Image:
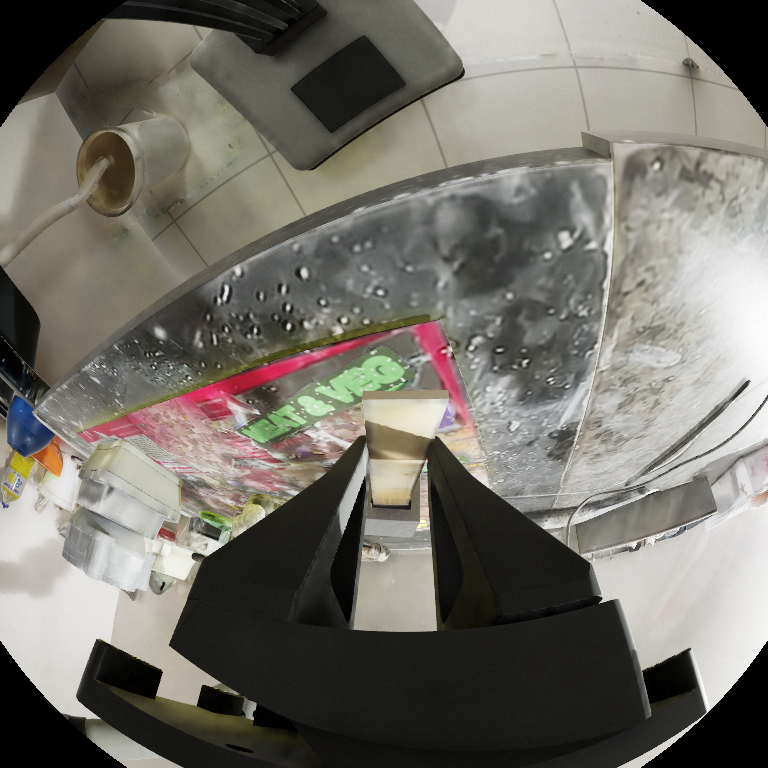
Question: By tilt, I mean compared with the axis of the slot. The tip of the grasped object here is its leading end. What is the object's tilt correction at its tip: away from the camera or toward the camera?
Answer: The tip needs 6° toward the camera.

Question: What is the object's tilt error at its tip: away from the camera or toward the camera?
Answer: The tip is off by 6° away from the camera.
